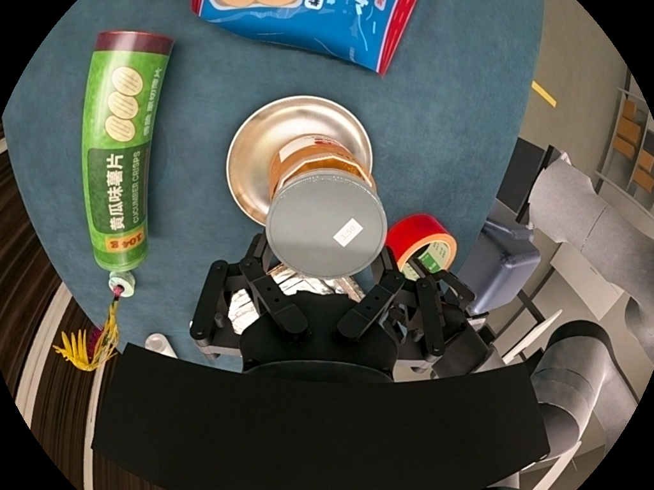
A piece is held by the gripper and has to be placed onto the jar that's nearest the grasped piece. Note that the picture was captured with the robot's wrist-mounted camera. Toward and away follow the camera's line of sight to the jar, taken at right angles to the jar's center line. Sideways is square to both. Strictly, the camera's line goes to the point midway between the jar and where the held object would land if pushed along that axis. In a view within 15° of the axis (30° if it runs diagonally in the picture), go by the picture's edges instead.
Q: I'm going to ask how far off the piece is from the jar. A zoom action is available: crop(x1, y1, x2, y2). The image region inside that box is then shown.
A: crop(190, 90, 400, 300)
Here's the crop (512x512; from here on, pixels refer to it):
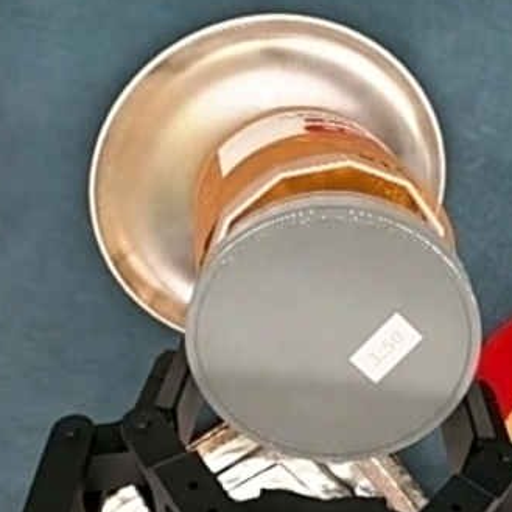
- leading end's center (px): (333, 329)
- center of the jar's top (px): (330, 280)
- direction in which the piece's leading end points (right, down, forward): [0.01, -0.56, 0.83]
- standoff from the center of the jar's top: 15.2 mm
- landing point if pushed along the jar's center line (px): (322, 303)
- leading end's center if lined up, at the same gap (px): (342, 305)

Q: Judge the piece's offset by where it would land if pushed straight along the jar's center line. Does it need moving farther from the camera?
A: No.

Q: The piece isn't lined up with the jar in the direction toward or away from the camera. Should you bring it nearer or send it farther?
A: Nearer

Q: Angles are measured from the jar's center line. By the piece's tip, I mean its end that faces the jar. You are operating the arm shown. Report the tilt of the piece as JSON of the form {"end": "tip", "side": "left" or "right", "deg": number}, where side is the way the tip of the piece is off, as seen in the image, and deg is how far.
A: {"end": "tip", "side": "right", "deg": 12}

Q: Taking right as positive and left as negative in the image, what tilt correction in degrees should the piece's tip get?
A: -12°

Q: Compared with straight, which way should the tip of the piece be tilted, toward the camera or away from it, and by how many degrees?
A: Toward the camera, 10°

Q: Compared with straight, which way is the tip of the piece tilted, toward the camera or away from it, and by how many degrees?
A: Away from the camera, 10°
